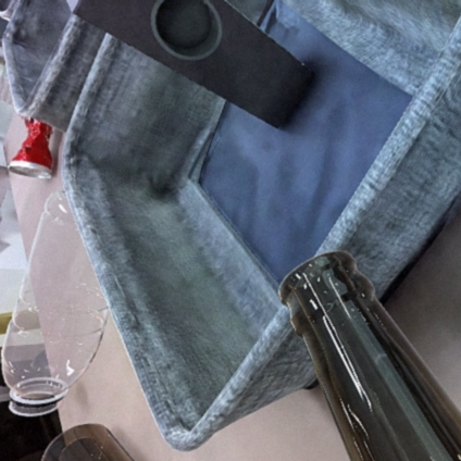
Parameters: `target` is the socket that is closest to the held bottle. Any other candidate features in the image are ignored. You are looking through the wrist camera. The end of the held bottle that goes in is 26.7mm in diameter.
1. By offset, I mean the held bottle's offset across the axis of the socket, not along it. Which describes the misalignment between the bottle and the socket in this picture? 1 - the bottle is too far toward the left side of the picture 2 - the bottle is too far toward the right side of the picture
1

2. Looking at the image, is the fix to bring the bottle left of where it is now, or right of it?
The fix is to bring it right.

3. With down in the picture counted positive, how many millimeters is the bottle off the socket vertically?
7.9 mm

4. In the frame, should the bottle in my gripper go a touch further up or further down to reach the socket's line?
up

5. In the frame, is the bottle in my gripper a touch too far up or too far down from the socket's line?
down

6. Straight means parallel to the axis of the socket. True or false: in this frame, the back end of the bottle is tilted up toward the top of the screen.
False
